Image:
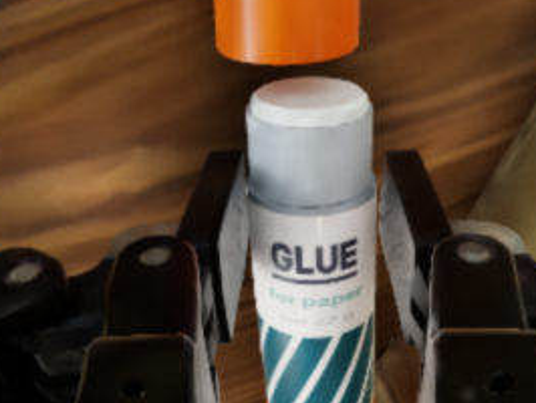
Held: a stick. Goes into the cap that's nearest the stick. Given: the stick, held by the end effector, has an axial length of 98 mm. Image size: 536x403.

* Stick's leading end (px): (309, 90)
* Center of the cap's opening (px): (288, 43)
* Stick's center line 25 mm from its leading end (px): (312, 206)
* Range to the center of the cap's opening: 11.4 cm
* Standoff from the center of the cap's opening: 9 mm
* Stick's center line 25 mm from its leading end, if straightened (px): (312, 204)
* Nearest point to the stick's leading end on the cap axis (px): (289, 86)
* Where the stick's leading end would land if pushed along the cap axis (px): (308, 47)
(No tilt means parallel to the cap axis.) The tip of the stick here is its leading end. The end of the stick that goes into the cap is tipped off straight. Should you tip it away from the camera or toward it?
toward
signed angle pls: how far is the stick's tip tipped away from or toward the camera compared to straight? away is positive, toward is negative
+3°
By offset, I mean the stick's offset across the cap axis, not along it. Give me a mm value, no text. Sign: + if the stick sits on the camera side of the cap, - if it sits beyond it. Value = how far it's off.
3
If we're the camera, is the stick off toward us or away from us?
toward us
